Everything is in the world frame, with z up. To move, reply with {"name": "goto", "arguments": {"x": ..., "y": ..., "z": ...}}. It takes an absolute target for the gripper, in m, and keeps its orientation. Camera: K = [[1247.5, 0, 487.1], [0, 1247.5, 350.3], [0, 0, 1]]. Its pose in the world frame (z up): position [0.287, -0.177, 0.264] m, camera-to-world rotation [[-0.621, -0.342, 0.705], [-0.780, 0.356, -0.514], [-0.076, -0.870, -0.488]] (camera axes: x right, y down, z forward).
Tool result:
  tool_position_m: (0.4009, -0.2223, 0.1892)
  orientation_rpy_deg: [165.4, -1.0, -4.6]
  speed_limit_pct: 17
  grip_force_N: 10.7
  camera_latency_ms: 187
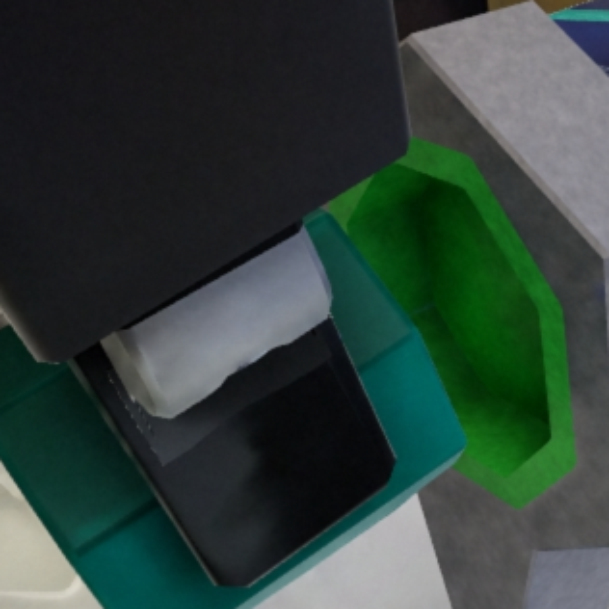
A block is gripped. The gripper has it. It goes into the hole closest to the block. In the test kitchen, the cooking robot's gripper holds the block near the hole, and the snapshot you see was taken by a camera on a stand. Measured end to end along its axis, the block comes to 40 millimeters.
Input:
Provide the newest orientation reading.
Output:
[165.4, -1.0, -4.6]
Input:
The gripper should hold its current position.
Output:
{"name": "goto", "arguments": {"x": 0.4009, "y": -0.2223, "z": 0.1892}}
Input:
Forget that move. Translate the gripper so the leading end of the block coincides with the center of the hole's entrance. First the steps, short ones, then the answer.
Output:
Now at (0.4009, -0.2223, 0.1892)
Move by (0.0012, -0.0118, -0.0048)
x: 0.4009 + 0.0012 = 0.4021
y: -0.2223 - 0.0118 = -0.2341
z: 0.1892 - 0.0048 = 0.1844
Answer: {"name": "goto", "arguments": {"x": 0.4021, "y": -0.2341, "z": 0.1844}}
